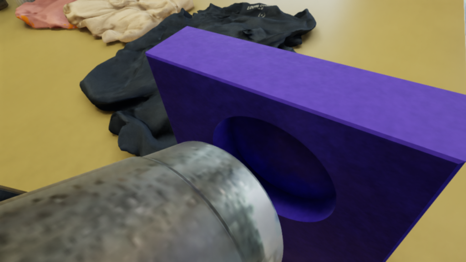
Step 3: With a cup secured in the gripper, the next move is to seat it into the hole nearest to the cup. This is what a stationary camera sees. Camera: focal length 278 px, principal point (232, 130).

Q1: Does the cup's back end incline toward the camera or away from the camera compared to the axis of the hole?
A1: Toward
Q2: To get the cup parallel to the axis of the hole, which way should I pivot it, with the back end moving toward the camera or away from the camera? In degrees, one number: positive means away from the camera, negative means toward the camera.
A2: +16
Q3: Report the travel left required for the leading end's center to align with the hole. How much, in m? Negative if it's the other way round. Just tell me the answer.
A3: -0.0056
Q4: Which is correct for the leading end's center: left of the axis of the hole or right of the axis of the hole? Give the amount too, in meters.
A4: Left, 0.0056 m
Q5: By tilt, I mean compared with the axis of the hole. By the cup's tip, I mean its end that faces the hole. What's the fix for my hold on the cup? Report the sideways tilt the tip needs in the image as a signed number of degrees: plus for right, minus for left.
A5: -9°
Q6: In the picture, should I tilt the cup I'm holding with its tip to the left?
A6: Yes
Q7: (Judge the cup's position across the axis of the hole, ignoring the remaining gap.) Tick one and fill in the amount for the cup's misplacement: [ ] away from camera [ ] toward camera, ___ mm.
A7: Toward camera, 3.8 mm
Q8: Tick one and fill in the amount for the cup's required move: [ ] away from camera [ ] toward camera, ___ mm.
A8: Away from camera, 3.8 mm
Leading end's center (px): (218, 210)
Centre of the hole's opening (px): (267, 173)
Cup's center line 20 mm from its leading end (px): (169, 253)
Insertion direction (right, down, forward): [0.58, -0.62, 0.53]
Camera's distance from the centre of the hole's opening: 10.5 cm
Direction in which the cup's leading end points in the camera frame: [0.61, -0.36, 0.70]
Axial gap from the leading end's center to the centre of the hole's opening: 0.0238 m
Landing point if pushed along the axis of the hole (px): (258, 160)
